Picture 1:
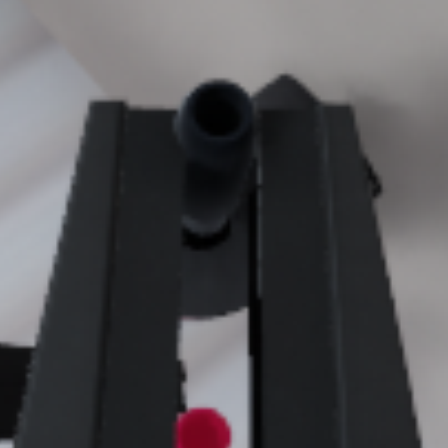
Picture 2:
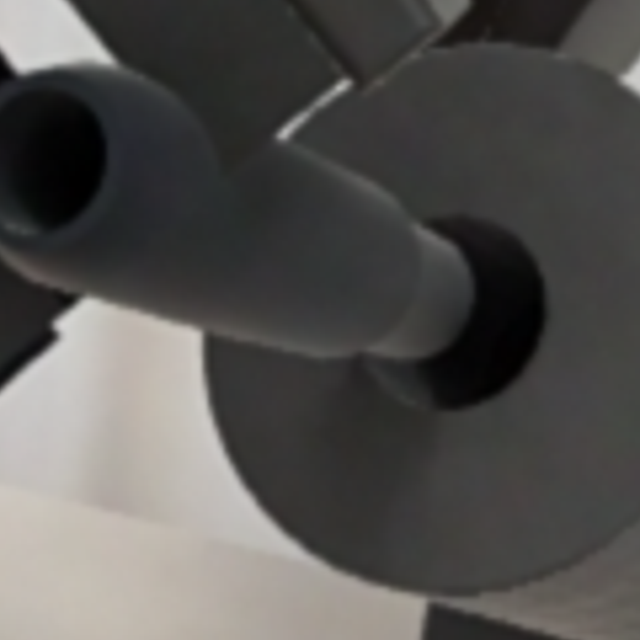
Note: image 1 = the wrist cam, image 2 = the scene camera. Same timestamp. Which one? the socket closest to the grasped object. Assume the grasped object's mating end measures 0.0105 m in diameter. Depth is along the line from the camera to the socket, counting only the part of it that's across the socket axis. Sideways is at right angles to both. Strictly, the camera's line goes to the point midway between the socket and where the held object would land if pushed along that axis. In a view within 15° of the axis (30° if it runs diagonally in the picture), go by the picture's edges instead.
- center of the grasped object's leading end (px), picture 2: [410, 295]
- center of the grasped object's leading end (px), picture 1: [203, 211]
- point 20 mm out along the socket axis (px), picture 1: [203, 197]
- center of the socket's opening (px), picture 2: [449, 312]
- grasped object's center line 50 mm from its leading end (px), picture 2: [43, 161]
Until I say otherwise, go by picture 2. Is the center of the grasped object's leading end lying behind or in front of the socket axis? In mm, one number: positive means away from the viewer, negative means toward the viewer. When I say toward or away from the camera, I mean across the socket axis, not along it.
0.6
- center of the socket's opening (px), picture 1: [200, 212]
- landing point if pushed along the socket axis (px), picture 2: [440, 311]
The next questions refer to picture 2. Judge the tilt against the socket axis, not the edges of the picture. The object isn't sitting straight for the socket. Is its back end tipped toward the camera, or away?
Toward
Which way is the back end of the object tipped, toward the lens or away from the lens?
Toward the lens
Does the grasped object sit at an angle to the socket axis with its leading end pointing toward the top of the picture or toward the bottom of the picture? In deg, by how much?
up, 3°
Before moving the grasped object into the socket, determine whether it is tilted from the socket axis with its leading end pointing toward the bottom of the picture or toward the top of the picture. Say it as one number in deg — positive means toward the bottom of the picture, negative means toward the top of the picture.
-3
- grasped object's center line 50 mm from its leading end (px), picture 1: [219, 112]
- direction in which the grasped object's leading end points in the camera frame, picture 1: [0.02, 0.40, 0.92]
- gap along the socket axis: 5.0 mm
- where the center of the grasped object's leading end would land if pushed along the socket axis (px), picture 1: [202, 214]
